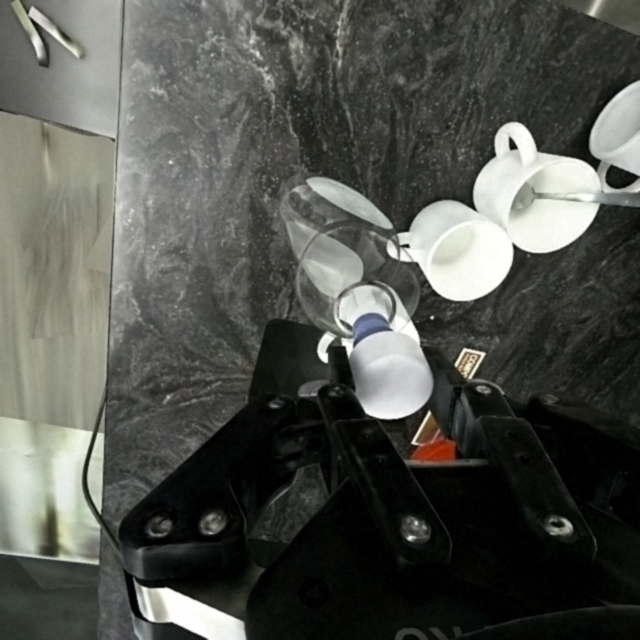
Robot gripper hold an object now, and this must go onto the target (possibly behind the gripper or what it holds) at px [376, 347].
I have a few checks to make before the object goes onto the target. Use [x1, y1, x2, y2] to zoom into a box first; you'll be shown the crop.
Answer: [330, 300, 460, 430]
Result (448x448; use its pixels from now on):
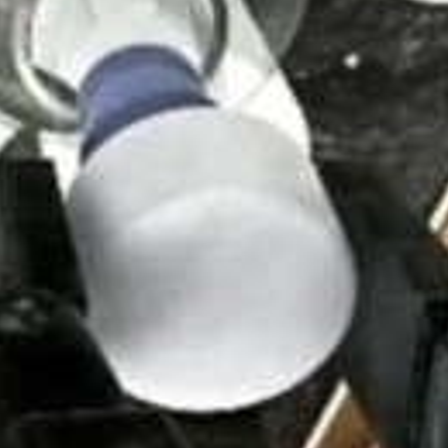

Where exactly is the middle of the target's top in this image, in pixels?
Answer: (160, 162)

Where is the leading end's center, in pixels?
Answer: (190, 217)

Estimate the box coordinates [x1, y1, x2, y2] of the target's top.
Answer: [79, 91, 241, 228]

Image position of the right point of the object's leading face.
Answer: (319, 181)

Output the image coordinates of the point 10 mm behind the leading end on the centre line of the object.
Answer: (206, 268)

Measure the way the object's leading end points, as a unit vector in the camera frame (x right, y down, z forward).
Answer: [-0.05, -0.49, 0.87]

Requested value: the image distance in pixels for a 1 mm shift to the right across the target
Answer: 8.0

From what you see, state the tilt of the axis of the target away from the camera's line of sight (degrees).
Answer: 35

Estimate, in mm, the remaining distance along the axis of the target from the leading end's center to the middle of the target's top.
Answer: 8.4 mm

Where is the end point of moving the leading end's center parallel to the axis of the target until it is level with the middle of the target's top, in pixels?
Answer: (178, 178)

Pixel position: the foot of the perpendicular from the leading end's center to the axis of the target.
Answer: (171, 200)

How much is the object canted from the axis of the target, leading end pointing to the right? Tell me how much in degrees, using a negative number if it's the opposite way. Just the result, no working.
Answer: 0

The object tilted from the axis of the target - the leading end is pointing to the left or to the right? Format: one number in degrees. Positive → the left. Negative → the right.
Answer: 0

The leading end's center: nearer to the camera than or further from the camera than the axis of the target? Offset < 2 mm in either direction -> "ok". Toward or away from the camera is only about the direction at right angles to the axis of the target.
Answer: Further

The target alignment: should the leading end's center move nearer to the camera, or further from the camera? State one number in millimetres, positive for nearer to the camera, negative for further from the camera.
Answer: +3.3
